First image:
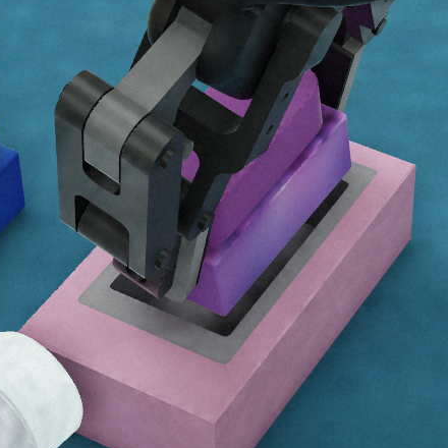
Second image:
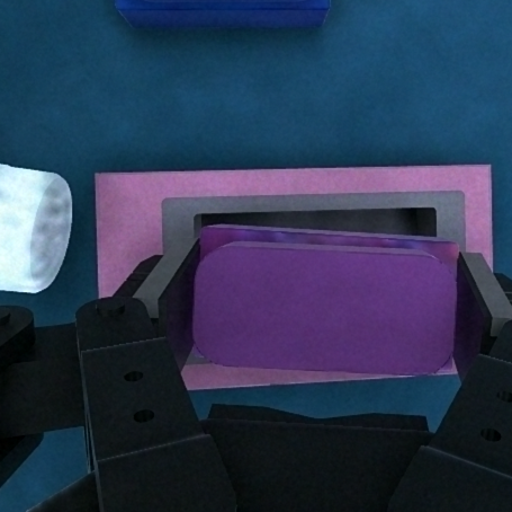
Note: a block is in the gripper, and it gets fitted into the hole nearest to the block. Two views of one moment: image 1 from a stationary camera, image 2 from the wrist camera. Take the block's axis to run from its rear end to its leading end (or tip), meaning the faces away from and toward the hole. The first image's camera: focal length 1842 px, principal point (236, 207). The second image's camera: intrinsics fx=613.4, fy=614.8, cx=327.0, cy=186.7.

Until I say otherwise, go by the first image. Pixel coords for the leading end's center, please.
(244, 220)
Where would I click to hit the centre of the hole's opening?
(233, 234)
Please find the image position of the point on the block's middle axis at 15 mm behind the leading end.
(238, 181)
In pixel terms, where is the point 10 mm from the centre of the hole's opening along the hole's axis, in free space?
(233, 207)
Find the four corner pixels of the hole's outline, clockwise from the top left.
(238, 141), (351, 183), (227, 338), (107, 287)
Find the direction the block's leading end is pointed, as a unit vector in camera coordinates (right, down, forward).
[0.11, 0.68, 0.73]
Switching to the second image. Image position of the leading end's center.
(328, 287)
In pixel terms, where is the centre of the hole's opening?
(319, 276)
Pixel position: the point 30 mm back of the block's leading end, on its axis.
(327, 306)
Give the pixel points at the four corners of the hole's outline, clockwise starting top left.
(193, 213), (436, 206), (438, 334), (197, 347)
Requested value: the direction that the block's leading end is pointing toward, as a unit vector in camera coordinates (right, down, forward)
[0.00, 0.02, 1.00]
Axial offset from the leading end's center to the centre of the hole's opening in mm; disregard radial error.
5 mm
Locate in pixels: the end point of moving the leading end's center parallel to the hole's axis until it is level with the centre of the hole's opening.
(326, 284)
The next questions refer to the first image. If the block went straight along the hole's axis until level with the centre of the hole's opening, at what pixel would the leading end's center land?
(244, 233)
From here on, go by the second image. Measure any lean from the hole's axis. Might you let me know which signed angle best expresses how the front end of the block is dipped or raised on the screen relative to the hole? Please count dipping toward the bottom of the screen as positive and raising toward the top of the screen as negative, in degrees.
+2°
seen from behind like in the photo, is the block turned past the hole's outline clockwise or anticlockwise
clockwise
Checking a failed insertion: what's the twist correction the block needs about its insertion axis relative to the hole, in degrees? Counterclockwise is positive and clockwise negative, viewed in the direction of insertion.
5°
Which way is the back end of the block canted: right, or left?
It's canted left.
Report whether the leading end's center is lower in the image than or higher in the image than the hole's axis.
lower
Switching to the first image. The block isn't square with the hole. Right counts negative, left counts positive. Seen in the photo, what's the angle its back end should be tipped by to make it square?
-6°
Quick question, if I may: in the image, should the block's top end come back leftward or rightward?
It should come back 6° rightward.
